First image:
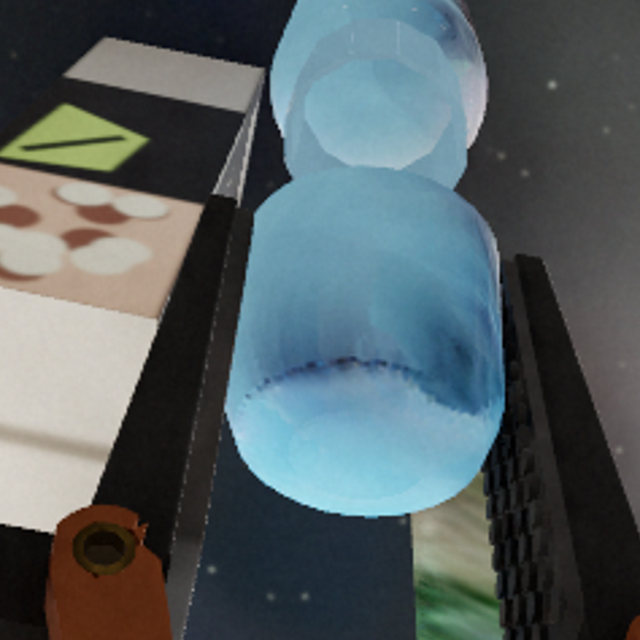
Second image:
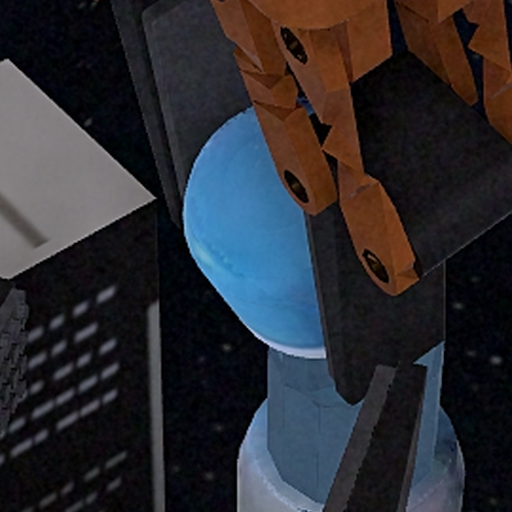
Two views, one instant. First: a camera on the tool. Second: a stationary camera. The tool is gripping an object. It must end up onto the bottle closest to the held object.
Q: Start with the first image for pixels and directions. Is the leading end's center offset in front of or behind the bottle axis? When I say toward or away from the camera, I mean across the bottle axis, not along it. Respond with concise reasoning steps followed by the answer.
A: The first image: leading end at [370, 260], bottle at [375, 142]
The second image: leading end at [329, 256], bottle at [356, 344]
Let g be the gap along the axis, d the offset away from the first image's camera, and s the offset to the right in the first image
s ≈ 0.2 mm
In the first image it looks 17.4 mm out along the axis: 0.3 g + 0.96 d = 17.4
In the second image it looks 15.2 mm out along the axis: 0.66 g - 0.57 d - 0.49 s = 15.2
Solving: g = 30.6 mm, d = 8.6 mm
=> Behind

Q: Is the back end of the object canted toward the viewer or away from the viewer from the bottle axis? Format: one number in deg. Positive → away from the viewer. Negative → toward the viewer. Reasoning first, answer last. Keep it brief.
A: If it were straight, the object would be seen about 22° from end-on
It's seen about 48° from end-on
Its back end leans 48 - 22 = 26° away from the viewer, so its leading end points toward the viewer
=> 26

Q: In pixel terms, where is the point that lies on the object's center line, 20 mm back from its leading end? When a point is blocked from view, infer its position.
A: [363, 373]

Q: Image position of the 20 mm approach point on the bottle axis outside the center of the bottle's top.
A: [373, 180]

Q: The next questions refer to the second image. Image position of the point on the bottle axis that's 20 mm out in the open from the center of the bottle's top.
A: [360, 271]

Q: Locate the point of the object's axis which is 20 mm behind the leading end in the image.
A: [297, 210]

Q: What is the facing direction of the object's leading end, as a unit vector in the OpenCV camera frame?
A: [0.30, 0.39, 0.87]

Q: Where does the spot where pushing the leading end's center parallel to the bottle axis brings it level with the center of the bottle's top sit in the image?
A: [325, 369]

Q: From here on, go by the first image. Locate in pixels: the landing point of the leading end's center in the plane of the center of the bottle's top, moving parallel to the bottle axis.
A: [373, 191]

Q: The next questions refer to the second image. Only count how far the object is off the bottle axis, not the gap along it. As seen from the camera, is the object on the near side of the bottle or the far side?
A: near

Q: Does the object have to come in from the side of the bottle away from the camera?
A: No
